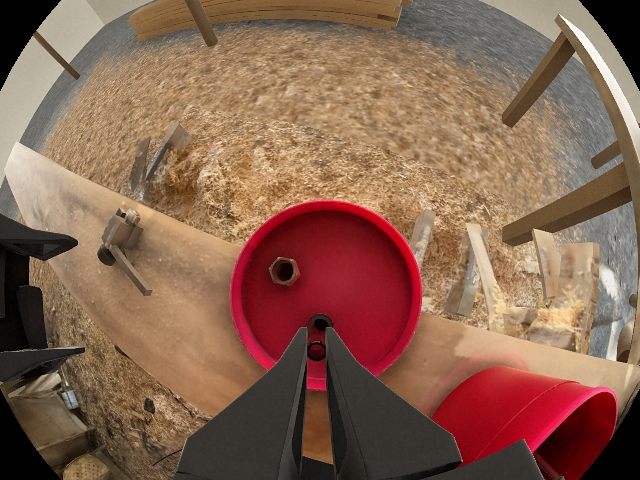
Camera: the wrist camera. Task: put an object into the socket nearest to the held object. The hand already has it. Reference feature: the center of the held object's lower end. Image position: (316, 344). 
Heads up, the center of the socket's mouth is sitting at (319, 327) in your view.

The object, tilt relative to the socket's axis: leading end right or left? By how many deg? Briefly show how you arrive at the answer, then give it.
Leading end at (316, 344)
10 mm back along its center line: (316, 348)
If it were straight, that would be at (314, 348)
The difference has a component of 2.1 px right
At about 2.16 px/mm, that's 2.1 / 2.16 = 1.0 mm
Its tail end leans asin(1.0 / 10) = 6° that way, so its leading end points left
Answer: 6° left
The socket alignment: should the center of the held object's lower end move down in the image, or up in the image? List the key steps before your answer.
Leading end at (316, 344), socket at (319, 327)
Gap along the axis ≈ 17.8 mm
Pushed straight in, it lands at (319, 337)
Its miss has a component of 10.3 px down in the image
Scale that way ≈ 1.68 px/mm
Offset = 10.3 / 1.68 = 6.1 mm
Answer: up
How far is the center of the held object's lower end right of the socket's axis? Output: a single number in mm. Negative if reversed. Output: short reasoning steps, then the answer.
Leading end at (316, 344), socket at (319, 327)
Gap along the axis ≈ 17.8 mm
Pushed straight in, it lands at (319, 337)
Its miss has a component of 0.7 px left
Scale that way ≈ 1.74 px/mm
Offset = 0.7 / 1.74 = 0.4 mm
Answer: -0.4
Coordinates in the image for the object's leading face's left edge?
(306, 344)
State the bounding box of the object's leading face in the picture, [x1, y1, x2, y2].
[306, 334, 325, 353]
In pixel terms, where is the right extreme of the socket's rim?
(328, 327)
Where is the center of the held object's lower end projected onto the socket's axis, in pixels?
(317, 332)
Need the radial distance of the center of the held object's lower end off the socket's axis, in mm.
6.1
